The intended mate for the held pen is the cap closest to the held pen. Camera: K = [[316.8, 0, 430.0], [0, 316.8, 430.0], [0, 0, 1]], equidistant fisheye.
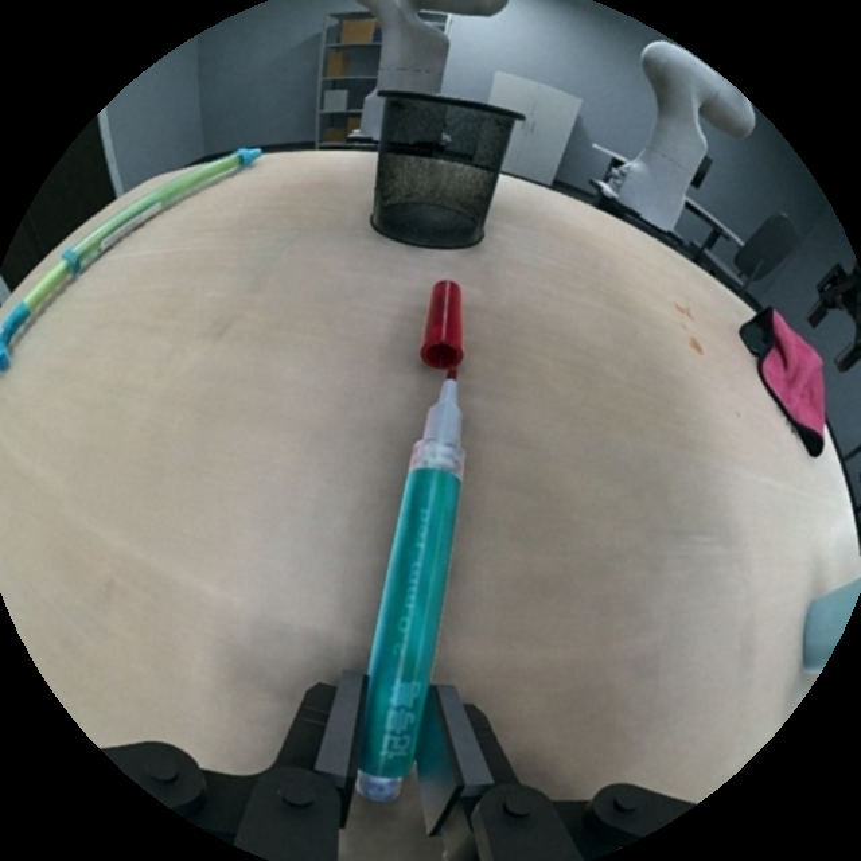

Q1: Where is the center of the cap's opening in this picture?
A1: (441, 355)
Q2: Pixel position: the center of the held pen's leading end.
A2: (452, 369)
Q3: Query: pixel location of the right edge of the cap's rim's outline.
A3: (458, 356)
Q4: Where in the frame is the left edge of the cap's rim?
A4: (425, 354)
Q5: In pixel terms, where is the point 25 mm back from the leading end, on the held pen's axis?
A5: (443, 426)
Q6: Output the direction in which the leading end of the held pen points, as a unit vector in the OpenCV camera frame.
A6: [0.16, -0.84, 0.52]
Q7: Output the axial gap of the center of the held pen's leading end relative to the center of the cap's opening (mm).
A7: 7
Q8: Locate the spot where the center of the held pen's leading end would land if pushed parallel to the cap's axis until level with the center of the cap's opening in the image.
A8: (453, 356)
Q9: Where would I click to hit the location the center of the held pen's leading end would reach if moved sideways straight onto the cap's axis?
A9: (440, 368)
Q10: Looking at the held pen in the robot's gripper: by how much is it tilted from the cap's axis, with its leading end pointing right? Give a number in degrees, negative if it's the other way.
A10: 5
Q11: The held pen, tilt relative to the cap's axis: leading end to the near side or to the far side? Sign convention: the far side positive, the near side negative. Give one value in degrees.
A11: 1
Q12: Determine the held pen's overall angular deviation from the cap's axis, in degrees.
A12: 5
